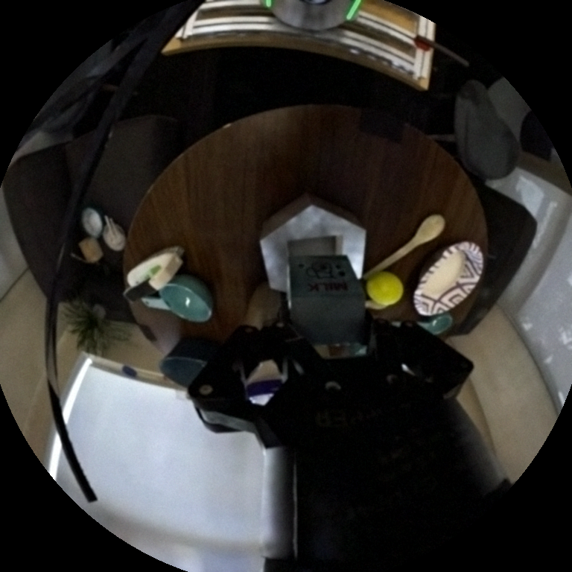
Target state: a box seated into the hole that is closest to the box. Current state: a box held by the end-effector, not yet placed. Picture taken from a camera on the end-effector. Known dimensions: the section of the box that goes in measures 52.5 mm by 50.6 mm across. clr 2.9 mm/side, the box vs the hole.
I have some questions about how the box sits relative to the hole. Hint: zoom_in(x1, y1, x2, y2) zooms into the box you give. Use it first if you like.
zoom_in(210, 180, 410, 380)
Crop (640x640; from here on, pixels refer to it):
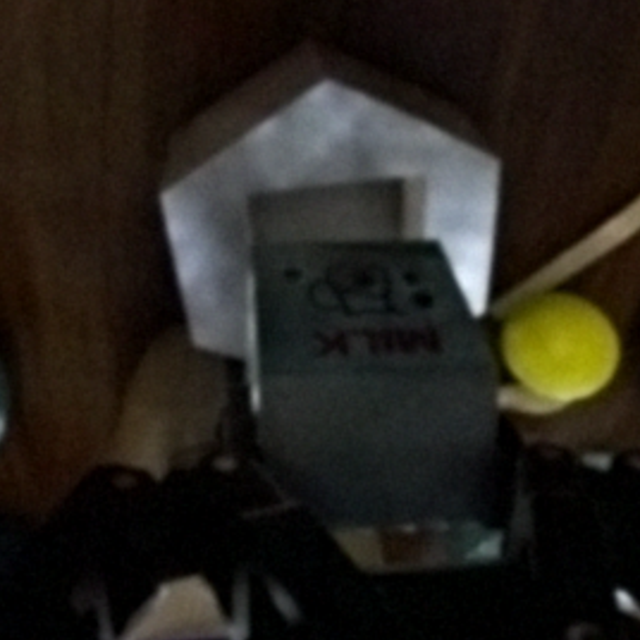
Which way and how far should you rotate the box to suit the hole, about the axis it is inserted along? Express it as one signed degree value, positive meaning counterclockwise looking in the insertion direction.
+7°
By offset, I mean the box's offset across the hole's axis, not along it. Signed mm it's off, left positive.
4.1 mm
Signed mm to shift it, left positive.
-4.1 mm
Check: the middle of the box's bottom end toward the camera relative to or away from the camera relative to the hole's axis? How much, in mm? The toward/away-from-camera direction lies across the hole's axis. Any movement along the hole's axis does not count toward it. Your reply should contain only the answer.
toward, 4.8 mm
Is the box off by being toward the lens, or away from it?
Toward the lens, 4.8 mm.
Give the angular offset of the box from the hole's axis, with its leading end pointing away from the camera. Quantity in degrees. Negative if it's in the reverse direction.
1
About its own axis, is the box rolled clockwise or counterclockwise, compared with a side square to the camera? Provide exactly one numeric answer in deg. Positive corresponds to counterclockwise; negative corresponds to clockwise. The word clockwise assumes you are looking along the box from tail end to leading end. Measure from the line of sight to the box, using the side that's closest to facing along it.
-15
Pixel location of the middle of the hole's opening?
[339, 258]
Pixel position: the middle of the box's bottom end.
[337, 310]
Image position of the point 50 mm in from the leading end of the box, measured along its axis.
[365, 442]
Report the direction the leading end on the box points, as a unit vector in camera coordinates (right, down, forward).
[-0.03, -0.65, 0.76]
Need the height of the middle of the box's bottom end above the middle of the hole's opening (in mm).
31.9 mm
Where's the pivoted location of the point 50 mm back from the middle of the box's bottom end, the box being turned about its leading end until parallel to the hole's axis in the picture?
[366, 444]
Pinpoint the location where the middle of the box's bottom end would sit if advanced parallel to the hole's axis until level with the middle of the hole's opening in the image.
[323, 249]
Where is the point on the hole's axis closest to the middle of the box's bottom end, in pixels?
[354, 319]
